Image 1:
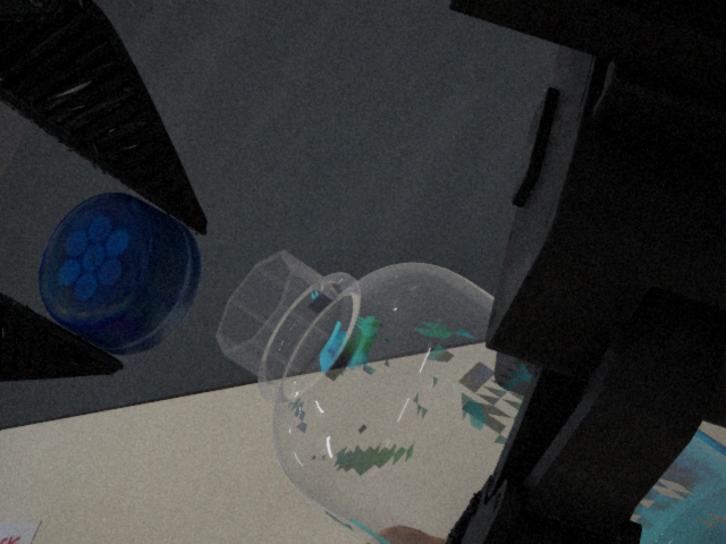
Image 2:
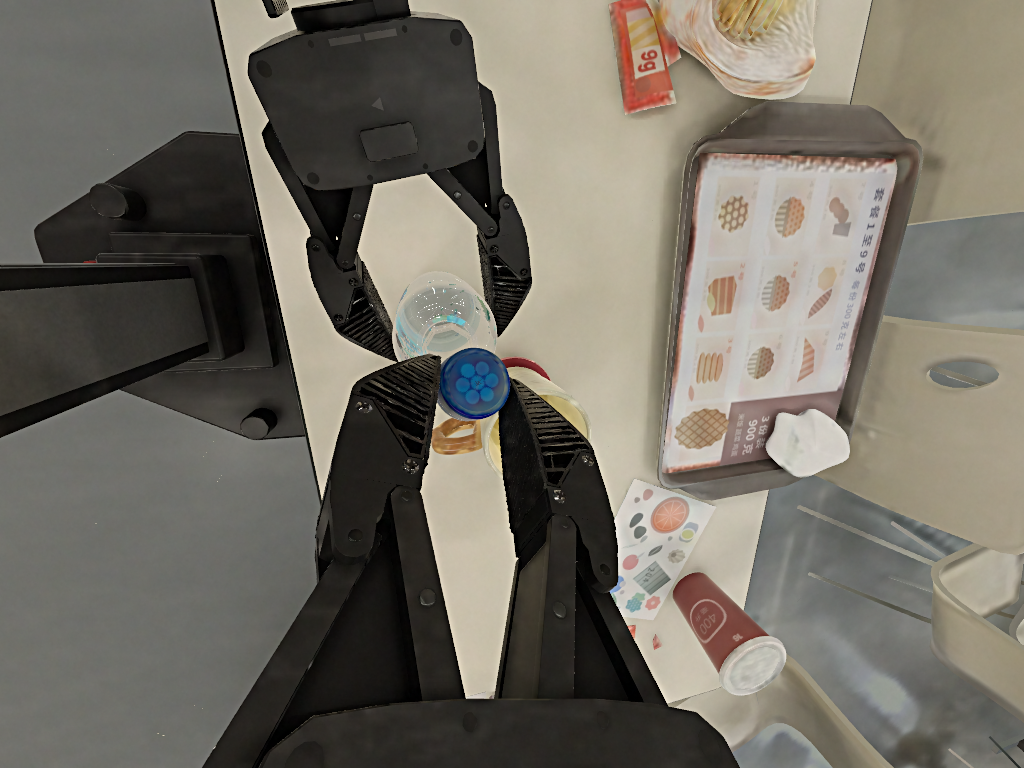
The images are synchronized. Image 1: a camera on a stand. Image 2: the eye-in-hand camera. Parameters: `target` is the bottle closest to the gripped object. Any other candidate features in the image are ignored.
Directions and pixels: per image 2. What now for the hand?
Tilt the gripped object's rear end 10.6° left and 22.7° down in the image, pivoting on its leading end. Shift the gripped object 6.5 mm left and 11.5 mm up in the image. Then push it straight on.
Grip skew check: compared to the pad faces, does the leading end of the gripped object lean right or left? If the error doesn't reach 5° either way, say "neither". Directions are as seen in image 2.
neither
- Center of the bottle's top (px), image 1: [254, 302]
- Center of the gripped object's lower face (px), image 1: [142, 286]
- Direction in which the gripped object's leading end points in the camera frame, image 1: [0.52, 0.35, 0.78]
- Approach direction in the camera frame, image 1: [0.74, 0.52, 0.43]
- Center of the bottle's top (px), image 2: [449, 352]
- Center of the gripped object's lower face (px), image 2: [467, 386]
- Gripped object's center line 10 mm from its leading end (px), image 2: [473, 384]
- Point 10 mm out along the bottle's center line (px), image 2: [450, 357]
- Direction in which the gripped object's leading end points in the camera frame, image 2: [-0.36, 0.11, 0.93]
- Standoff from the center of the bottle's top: 19.8 mm
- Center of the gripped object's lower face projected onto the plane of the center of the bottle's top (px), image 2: [463, 374]
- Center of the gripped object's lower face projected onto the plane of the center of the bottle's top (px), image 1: [214, 333]
